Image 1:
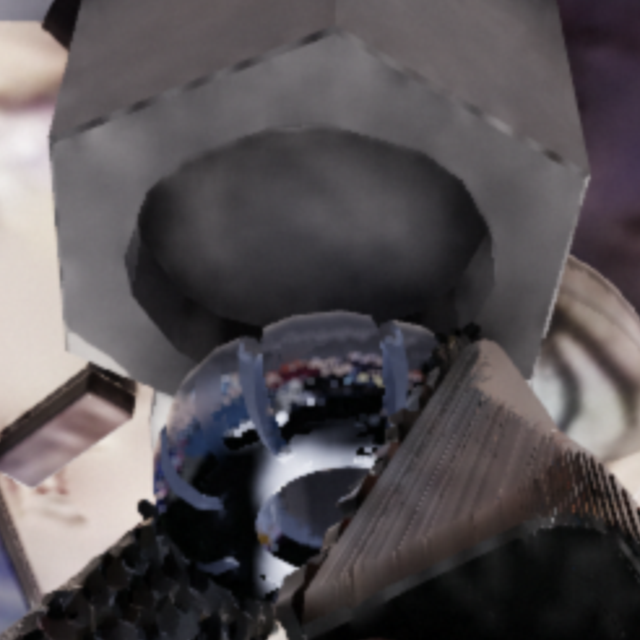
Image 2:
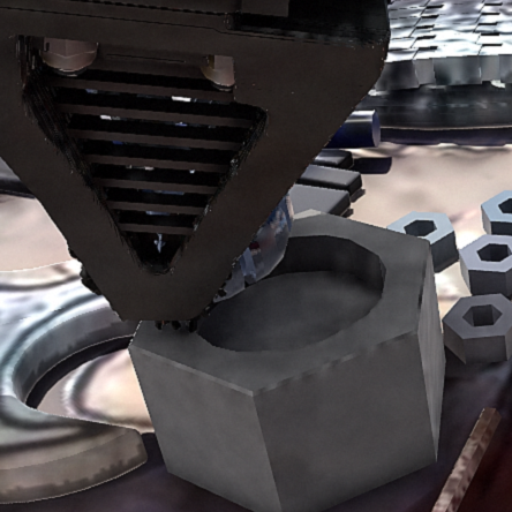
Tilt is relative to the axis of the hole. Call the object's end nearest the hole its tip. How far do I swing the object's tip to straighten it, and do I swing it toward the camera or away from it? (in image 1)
3.1°, toward the camera
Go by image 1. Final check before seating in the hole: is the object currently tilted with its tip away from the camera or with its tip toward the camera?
It is tilted with its tip 3.1° away from the camera.
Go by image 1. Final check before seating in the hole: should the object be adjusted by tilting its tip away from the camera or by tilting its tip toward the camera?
It should be adjusted by tilting its tip 3.1° toward the camera.
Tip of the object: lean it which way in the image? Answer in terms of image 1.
Right
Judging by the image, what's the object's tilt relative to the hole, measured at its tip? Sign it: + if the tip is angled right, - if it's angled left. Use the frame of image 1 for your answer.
-5.8°
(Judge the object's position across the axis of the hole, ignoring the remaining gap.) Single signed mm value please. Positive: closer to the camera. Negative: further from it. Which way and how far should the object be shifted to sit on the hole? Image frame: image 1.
18.9
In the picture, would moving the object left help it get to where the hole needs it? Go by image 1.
Yes
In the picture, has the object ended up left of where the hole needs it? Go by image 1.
No
